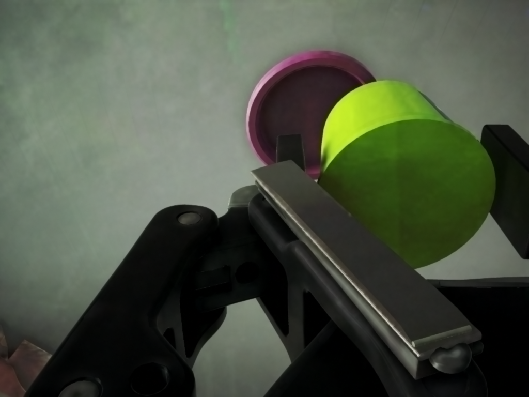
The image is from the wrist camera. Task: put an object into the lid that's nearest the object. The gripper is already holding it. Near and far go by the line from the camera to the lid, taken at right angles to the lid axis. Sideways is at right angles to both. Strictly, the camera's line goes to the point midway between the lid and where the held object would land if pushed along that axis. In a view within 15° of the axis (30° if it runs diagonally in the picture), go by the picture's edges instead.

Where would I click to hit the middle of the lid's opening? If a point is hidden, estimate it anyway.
[315, 121]

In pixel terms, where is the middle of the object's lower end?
[378, 132]

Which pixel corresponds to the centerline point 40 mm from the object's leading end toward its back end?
[404, 186]

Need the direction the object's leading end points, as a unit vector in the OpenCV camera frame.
[0.00, -0.47, 0.88]

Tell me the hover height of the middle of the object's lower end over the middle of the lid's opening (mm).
16.7 mm

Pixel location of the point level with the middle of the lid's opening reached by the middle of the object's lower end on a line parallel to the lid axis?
[370, 113]

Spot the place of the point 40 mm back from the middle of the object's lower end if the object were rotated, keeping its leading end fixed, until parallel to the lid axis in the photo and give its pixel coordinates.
[404, 190]

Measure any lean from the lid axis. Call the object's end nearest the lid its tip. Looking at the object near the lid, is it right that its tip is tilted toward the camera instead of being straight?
No

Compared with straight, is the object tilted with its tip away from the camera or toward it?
It's tilted with its tip away from the camera.

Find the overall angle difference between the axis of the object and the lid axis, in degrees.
2 deg
